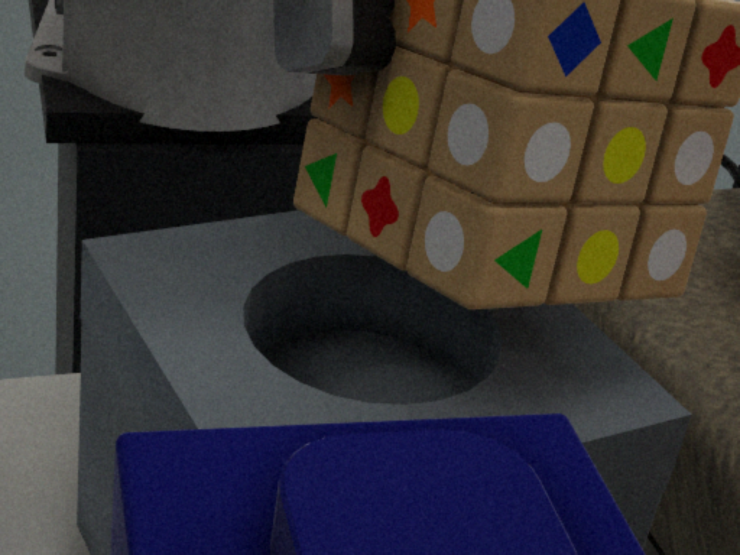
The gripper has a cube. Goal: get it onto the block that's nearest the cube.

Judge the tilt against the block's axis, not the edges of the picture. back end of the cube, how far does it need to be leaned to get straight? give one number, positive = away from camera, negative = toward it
-14°

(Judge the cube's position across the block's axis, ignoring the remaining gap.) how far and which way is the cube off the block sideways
19 mm right

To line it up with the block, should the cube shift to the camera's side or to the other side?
the camera's side

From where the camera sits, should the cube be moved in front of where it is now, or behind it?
in front

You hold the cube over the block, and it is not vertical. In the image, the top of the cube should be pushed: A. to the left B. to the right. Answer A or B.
A
